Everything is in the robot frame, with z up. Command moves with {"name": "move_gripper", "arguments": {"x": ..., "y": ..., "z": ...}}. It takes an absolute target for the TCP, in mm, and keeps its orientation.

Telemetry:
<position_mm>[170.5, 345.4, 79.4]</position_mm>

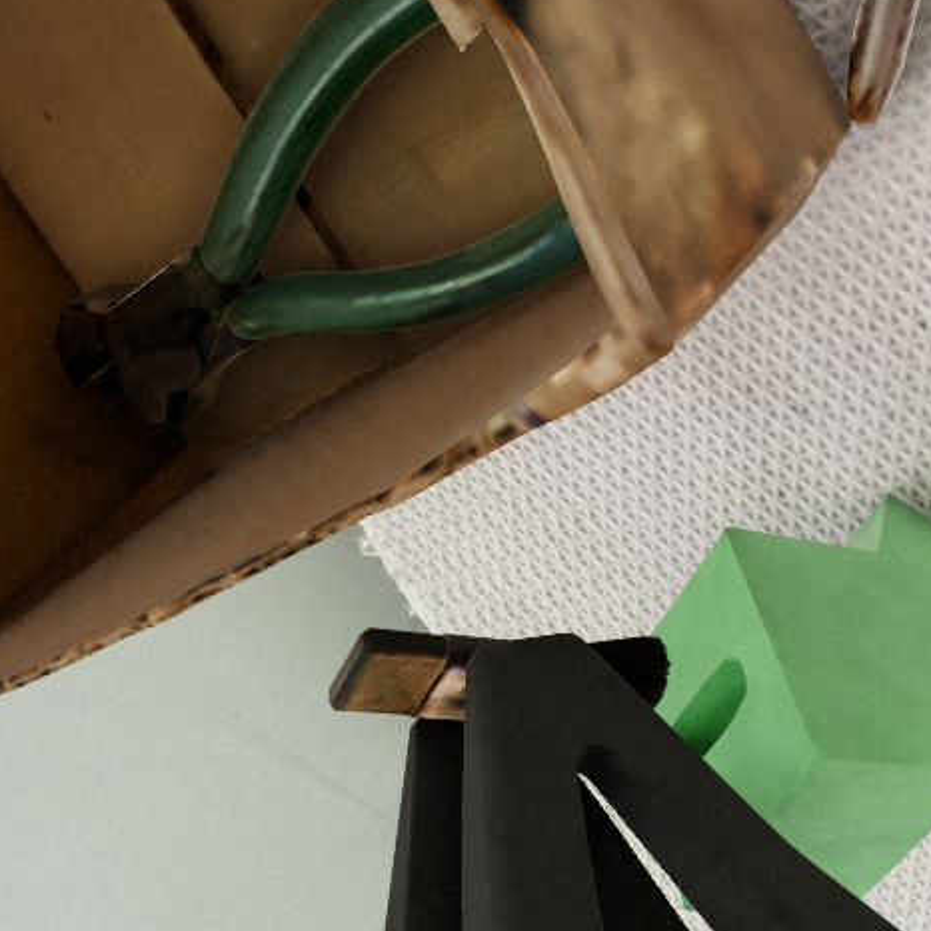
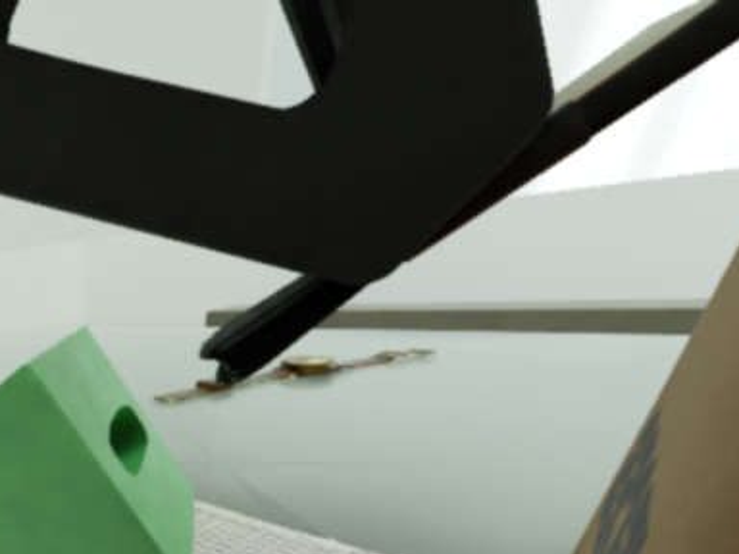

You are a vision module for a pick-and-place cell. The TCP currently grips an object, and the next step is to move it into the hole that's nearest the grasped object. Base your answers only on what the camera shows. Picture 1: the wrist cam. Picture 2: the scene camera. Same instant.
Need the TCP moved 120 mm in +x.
{"name": "move_gripper", "arguments": {"x": 290.5, "y": 345.4, "z": 79.4}}
